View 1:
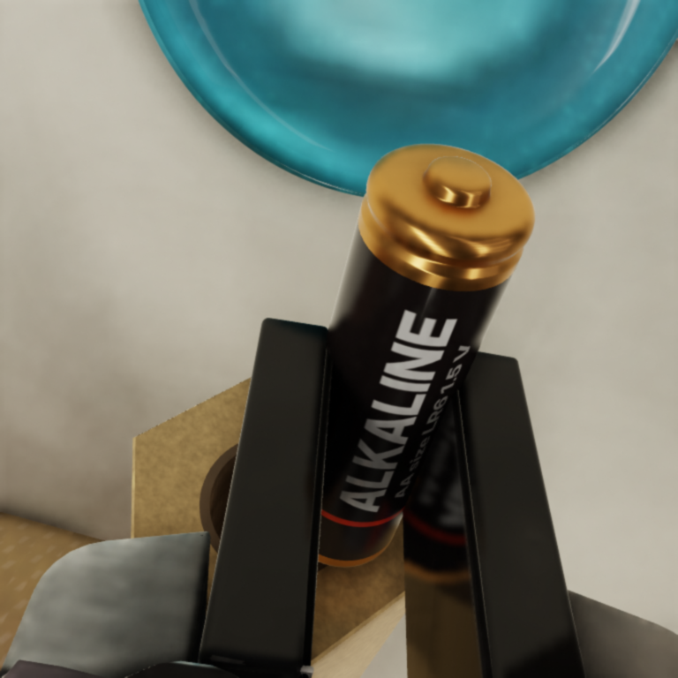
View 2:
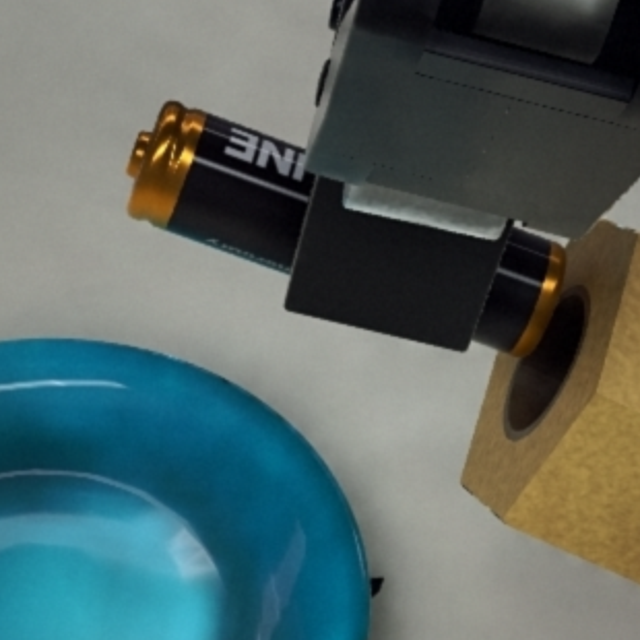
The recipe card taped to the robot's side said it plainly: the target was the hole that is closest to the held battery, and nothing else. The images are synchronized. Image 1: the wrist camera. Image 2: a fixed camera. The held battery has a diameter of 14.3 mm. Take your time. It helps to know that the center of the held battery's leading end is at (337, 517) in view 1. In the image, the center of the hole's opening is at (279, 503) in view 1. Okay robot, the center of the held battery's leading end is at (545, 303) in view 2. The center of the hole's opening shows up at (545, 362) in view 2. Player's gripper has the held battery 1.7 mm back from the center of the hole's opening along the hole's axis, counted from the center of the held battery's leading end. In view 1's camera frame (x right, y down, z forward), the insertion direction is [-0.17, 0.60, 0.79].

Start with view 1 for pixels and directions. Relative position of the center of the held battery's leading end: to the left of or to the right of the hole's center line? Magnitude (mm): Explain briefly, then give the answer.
Leading end at (337, 517), hole at (279, 503)
Gap along the axis ≈ 1.7 mm
Pushed straight in, it lands at (335, 523)
Its miss has a component of 59.8 px to the right
Scale that way ≈ 8.08 px/mm
Offset = 59.8 / 8.08 = 7.4 mm
Answer: Right, 7.4 mm

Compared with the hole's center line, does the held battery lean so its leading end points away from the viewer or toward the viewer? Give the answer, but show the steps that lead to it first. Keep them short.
If it were straight, the held battery would be seen about 26° from end-on
It's seen about 34° from end-on
Its tail end leans 34 - 26 = 8° away from the viewer, so its leading end points toward the viewer
Answer: Toward

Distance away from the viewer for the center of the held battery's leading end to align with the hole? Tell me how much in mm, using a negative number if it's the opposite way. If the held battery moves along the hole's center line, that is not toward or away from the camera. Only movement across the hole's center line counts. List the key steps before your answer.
View 1: leading end at (337, 517), hole at (279, 503)
View 2: leading end at (545, 303), hole at (545, 362)
Let g be the gap along the axis, d the offset away from view 1's camera, and s the offset to the right in view 1
s ≈ 7.4 mm
In view 1 it looks 0.0 mm out along the axis: 0.44 g + 0.89 d - 0.07 s = 0.0
In view 2 it looks 2.9 mm out along the axis: 0.95 g + 0.25 d + 0.18 s = 2.9
Solving: g = 1.7 mm, d = -0.3 mm
Answer: +0.3
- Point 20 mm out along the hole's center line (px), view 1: (300, 419)
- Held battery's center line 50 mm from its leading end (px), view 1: (459, 174)
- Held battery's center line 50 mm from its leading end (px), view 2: (133, 152)
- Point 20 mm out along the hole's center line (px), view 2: (391, 290)
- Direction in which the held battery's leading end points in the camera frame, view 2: [0.92, 0.33, 0.18]
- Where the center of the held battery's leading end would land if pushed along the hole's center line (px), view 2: (558, 309)
